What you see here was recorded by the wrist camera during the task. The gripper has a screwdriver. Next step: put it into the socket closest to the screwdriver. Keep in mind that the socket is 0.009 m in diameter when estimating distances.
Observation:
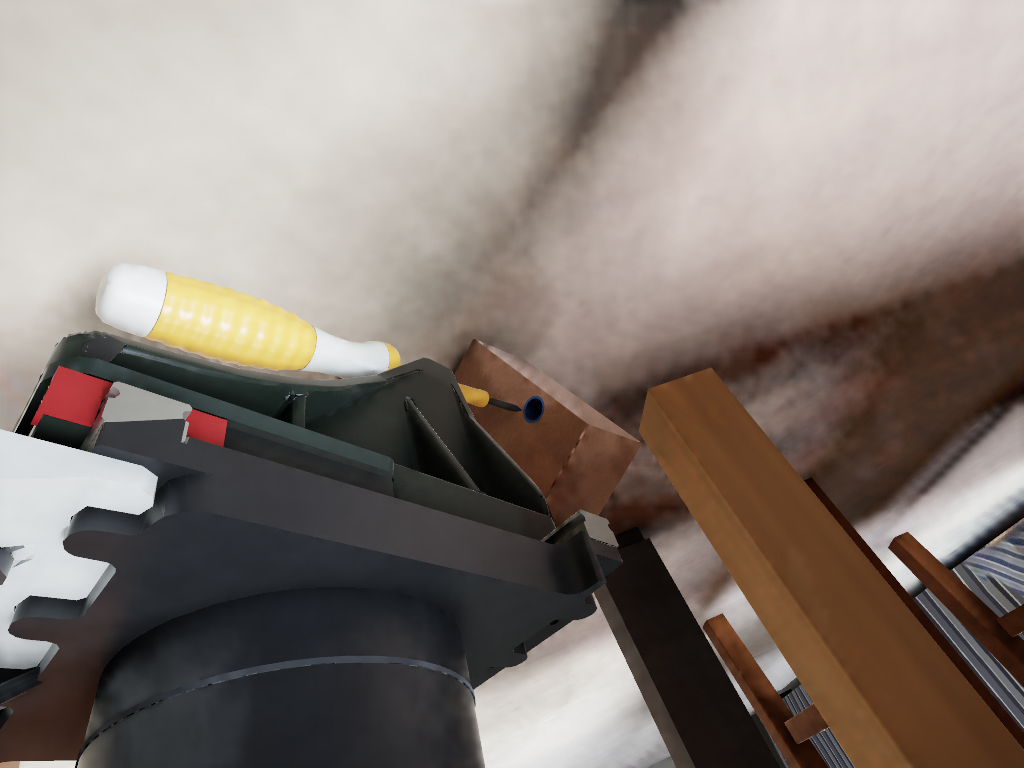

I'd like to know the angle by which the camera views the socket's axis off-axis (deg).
44 degrees

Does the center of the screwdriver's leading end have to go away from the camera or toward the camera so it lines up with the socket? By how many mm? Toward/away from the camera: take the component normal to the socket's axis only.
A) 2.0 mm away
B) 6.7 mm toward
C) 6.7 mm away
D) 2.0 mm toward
D

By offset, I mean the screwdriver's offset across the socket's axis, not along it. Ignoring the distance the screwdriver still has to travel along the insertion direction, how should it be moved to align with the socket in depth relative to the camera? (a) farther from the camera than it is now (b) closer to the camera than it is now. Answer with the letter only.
b

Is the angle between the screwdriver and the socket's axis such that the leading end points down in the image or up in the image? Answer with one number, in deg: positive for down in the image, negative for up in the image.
-2

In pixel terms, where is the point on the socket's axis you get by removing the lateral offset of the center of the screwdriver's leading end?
[525, 406]

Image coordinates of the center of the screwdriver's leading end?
[520, 410]

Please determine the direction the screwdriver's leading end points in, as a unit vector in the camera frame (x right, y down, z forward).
[0.66, 0.22, 0.72]

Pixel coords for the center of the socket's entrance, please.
[533, 409]

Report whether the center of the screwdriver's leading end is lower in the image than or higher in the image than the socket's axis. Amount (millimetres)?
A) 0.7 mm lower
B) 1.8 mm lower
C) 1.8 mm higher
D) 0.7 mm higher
B

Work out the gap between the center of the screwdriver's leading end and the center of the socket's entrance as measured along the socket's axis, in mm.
4.7 mm

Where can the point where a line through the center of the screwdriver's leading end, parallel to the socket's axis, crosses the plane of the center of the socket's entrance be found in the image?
[528, 412]

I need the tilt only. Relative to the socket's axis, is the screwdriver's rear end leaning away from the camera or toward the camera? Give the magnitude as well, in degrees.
Toward, 3 degrees

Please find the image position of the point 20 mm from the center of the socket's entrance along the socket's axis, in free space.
[497, 397]

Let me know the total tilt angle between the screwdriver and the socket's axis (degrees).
3 degrees
